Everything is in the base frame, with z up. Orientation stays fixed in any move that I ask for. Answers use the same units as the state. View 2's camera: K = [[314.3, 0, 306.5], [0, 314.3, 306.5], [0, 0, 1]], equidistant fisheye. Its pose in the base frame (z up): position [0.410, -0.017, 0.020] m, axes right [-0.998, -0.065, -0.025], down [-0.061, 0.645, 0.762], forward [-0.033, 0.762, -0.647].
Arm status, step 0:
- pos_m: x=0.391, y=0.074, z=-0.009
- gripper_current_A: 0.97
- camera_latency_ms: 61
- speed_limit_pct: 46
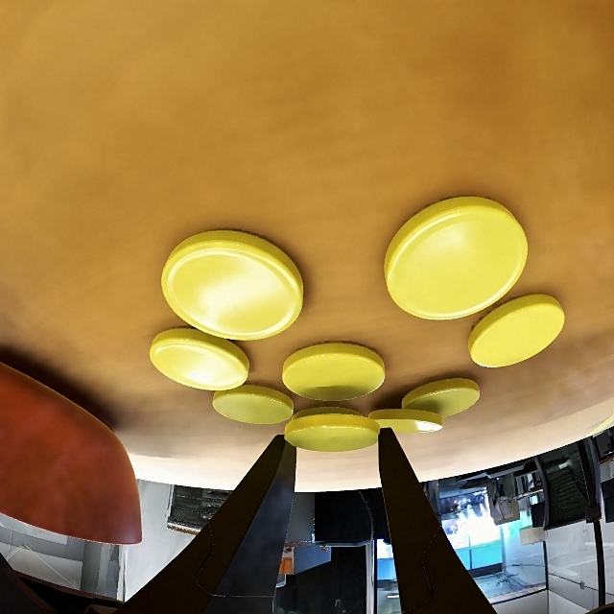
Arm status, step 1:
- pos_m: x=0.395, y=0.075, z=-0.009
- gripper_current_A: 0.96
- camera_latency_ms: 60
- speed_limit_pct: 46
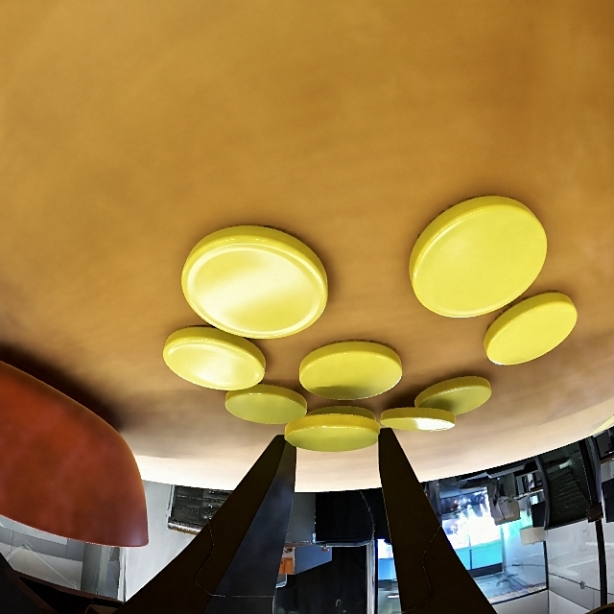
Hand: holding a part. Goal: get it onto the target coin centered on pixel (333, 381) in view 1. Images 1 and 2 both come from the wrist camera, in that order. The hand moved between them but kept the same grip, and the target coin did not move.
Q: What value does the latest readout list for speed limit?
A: 46%
